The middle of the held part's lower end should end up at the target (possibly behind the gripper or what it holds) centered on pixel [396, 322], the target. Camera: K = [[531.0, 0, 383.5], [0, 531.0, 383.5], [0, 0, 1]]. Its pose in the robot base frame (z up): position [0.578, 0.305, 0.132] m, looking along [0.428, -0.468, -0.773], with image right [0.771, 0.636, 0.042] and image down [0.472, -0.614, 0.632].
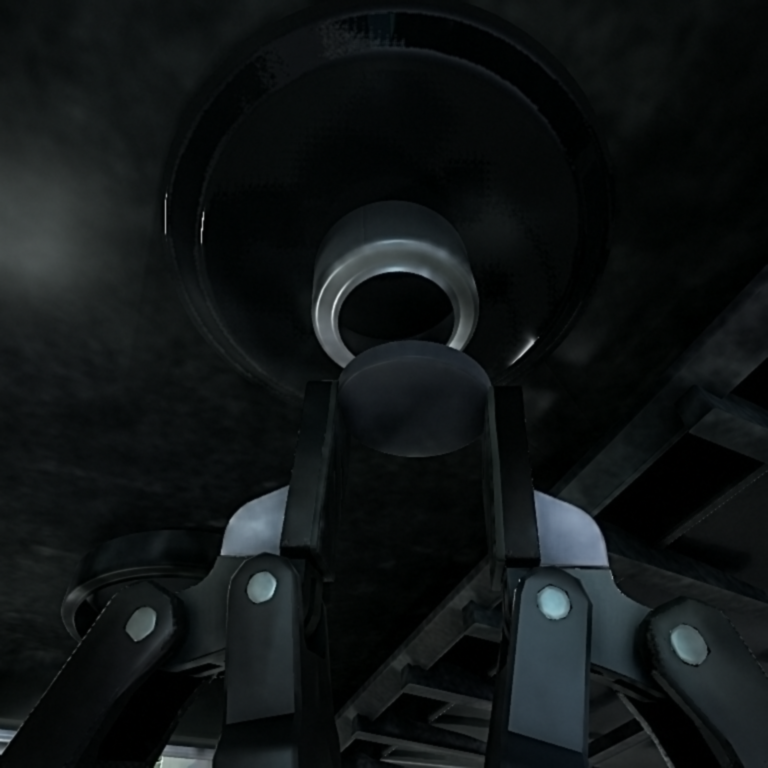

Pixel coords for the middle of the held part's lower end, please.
x=413, y=394
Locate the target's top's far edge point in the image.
x=402, y=371
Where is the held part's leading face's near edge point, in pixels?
x=405, y=338
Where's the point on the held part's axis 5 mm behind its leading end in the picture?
x=413, y=411
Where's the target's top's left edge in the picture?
x=335, y=330
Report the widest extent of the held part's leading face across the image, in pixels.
154
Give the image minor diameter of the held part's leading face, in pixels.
101
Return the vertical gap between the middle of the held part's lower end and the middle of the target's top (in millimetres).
27
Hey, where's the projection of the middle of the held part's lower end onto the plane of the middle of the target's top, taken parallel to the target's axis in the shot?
x=405, y=328
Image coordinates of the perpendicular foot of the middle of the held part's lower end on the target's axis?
x=404, y=388
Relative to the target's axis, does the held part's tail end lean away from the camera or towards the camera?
Away
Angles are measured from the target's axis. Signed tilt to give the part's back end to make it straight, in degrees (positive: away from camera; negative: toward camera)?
-8°
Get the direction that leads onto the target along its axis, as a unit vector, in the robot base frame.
[0.00, 0.00, -1.00]
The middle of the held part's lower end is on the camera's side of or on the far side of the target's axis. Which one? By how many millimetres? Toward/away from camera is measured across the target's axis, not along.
2 mm to the far side
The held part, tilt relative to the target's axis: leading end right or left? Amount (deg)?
7° right
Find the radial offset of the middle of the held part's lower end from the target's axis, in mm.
3
